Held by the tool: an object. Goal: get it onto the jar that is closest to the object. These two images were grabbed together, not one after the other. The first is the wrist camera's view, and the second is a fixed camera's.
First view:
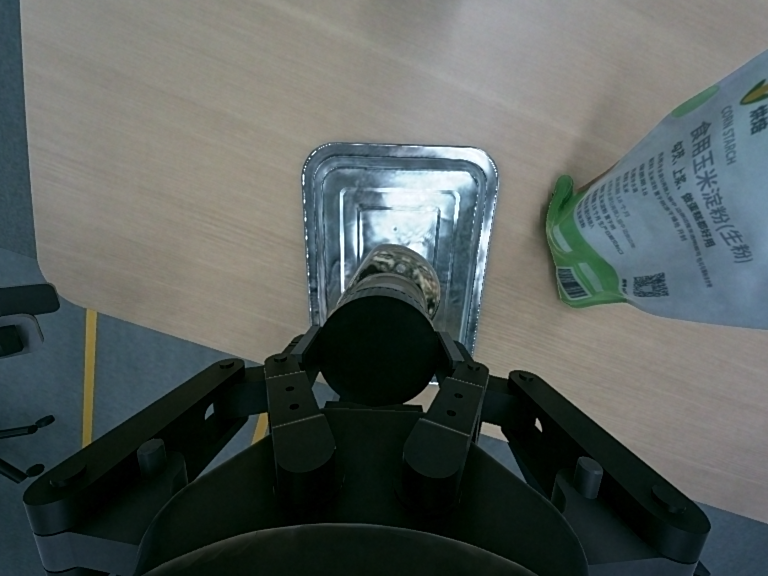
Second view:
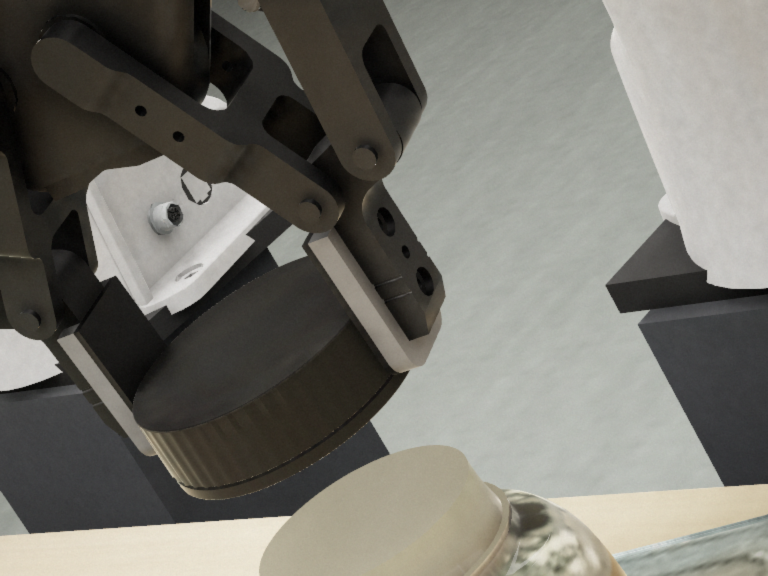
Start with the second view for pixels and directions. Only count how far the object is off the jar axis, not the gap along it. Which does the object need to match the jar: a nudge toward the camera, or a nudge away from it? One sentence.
It needs a nudge away from the camera.
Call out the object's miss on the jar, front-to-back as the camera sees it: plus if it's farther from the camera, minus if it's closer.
-4.6 mm
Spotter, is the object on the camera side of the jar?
Yes
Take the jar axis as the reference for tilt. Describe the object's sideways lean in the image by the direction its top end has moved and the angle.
Left, 3°
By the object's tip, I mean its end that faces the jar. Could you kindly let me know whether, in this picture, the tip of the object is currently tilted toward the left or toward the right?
The tip is tilted toward the right.
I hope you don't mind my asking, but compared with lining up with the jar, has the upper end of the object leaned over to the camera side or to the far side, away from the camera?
Camera side
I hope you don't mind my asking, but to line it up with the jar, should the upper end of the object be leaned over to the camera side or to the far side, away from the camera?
Far side
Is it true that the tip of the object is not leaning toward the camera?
Yes
